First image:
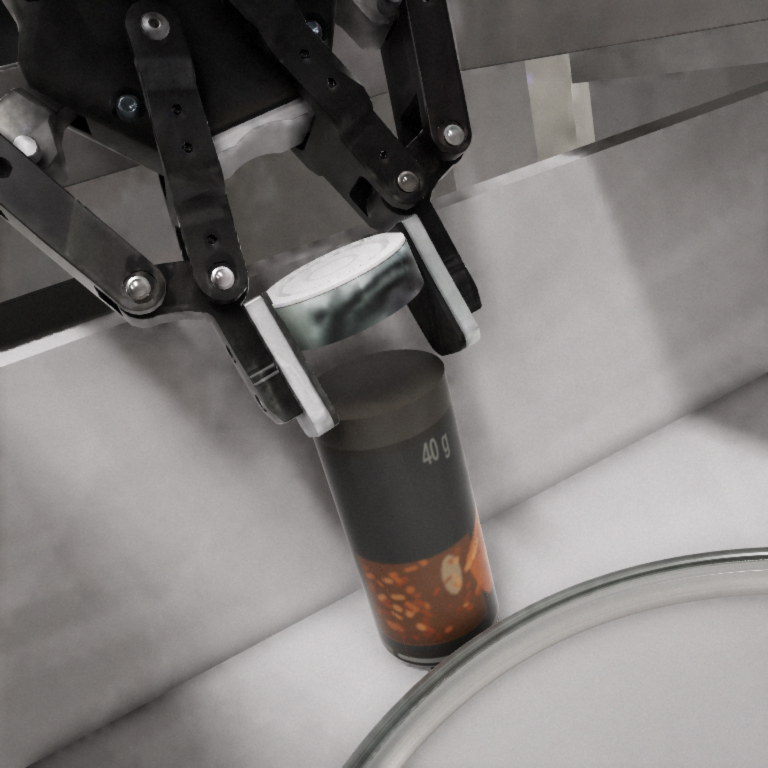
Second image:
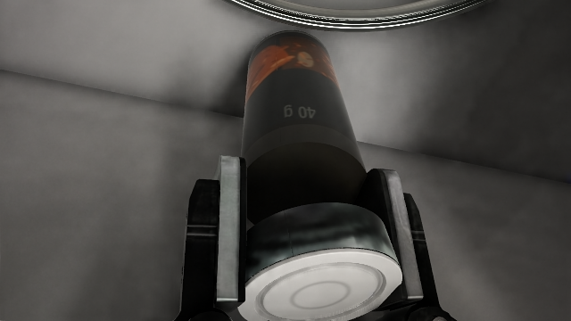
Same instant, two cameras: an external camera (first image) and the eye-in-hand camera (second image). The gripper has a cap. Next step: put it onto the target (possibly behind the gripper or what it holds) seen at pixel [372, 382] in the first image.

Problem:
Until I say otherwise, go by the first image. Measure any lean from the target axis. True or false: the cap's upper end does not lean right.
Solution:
true
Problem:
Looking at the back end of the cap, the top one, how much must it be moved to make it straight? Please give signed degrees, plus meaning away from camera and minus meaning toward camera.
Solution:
-4°
